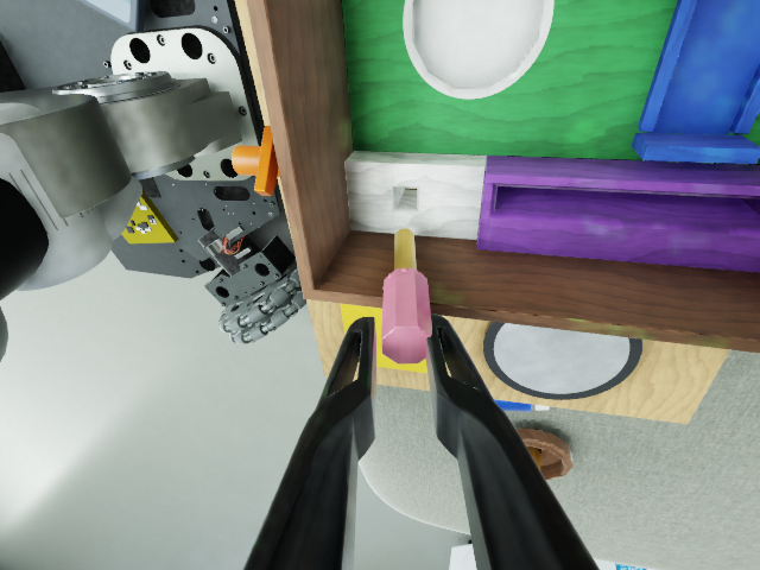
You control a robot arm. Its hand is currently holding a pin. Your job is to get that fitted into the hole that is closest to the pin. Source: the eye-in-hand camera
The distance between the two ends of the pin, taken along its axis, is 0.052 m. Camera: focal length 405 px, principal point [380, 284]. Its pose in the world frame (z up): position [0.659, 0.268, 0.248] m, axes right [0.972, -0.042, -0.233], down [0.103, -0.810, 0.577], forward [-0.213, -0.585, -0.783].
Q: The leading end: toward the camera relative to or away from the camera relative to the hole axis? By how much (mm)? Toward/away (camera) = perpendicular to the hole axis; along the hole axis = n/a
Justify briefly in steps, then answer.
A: Leading end at [404, 232], hole at [406, 199]
Gap along the axis ≈ 8.7 mm
Pushed straight in, it lands at [409, 220]
Its miss has a component of 17.8 px away from the camera
Scale that way ≈ 2.73 px/mm
Offset = 17.8 / 2.73 = 6.5 mm
So: away, 6.5 mm
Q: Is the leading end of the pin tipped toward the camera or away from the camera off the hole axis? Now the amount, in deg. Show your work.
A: Leading end at [404, 232]
50 mm back along its center line: [407, 340]
If it were straight, that would be at [362, 339]
The difference has a component of 13.2 px toward the camera
At about 3.21 px/mm, that's 13.2 / 3.21 = 4.1 mm
Its back end leans asin(4.1 / 50) = 5° that way, so its leading end points away from the camera
So: away, 5 deg
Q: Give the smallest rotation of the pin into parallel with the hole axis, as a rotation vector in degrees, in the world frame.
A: [1, -11, 0]
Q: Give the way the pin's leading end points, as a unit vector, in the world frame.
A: [-0.20, -0.01, -0.98]
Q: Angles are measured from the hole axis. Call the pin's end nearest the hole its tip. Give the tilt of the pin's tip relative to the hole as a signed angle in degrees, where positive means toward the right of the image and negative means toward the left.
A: -10°
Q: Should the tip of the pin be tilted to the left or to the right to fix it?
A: The tip should be tilted to the right.
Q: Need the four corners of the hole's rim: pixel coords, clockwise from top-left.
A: [393, 187], [418, 188], [418, 212], [393, 210]
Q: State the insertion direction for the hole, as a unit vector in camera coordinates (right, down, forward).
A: [0.23, -0.58, 0.78]
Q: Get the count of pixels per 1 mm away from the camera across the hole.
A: 2.8
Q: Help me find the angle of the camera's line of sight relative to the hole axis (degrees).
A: 26 deg
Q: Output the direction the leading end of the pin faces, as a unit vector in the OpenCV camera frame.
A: [0.04, -0.58, 0.82]
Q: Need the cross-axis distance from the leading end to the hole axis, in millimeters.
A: 7.4 mm
